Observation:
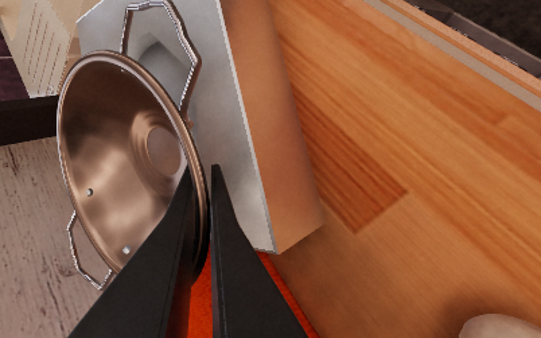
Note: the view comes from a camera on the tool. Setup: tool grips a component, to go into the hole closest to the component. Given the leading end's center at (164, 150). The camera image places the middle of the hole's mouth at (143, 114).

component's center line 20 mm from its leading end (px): (130, 164)
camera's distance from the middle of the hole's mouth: 20.4 cm
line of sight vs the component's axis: 53°
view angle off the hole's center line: 54°
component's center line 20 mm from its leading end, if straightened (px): (129, 160)
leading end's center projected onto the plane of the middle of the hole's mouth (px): (188, 144)
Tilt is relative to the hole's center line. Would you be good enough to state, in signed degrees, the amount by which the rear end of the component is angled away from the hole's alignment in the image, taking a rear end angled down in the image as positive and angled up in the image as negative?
+5°
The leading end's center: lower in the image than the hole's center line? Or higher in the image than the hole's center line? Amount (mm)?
20.3 mm lower
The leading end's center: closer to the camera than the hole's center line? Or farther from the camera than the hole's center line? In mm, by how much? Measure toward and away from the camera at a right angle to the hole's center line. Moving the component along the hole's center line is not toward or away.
32.2 mm closer
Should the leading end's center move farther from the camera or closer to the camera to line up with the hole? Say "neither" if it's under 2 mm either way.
farther
